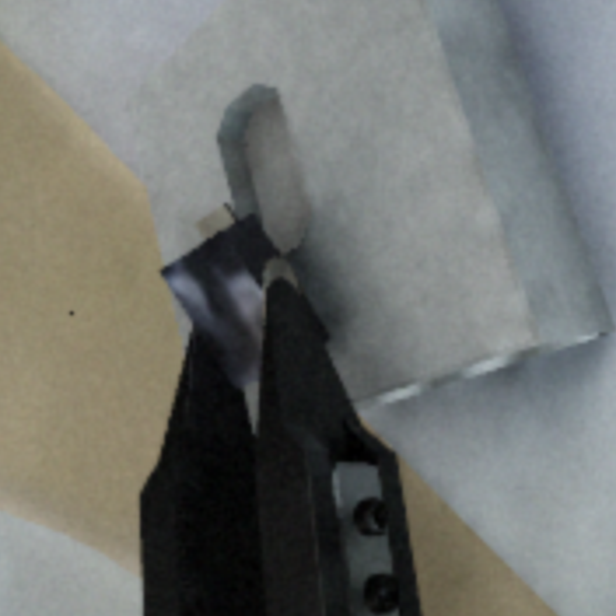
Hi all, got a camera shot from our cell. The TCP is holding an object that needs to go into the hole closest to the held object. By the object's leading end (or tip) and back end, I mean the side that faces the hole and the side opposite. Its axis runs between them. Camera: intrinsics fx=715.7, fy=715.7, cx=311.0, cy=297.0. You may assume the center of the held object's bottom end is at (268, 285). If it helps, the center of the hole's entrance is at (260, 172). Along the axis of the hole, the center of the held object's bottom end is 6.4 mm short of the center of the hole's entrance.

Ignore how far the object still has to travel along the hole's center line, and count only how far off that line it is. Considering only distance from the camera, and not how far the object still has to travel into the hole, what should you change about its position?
Move it farther from the camera
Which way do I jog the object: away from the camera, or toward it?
away
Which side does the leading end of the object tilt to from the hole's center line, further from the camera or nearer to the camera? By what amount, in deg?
Further, 13°
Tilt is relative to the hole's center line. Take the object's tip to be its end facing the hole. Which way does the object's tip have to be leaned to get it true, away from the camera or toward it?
Toward
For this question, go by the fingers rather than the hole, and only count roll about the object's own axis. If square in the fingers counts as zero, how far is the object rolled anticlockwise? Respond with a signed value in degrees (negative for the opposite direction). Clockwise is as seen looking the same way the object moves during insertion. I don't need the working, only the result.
1
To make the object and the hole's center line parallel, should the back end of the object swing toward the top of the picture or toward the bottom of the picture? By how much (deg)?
Up, 22°
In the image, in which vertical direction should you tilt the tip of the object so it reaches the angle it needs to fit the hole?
Down
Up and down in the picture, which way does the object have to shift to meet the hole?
Up
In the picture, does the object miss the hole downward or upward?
It misses downward in the picture.
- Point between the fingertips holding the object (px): (242, 278)
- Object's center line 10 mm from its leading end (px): (238, 308)
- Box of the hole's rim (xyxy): [217, 84, 310, 261]
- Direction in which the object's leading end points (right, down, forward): [0.50, -0.42, 0.76]
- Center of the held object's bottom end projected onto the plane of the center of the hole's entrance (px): (292, 284)
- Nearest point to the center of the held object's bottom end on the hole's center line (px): (236, 169)
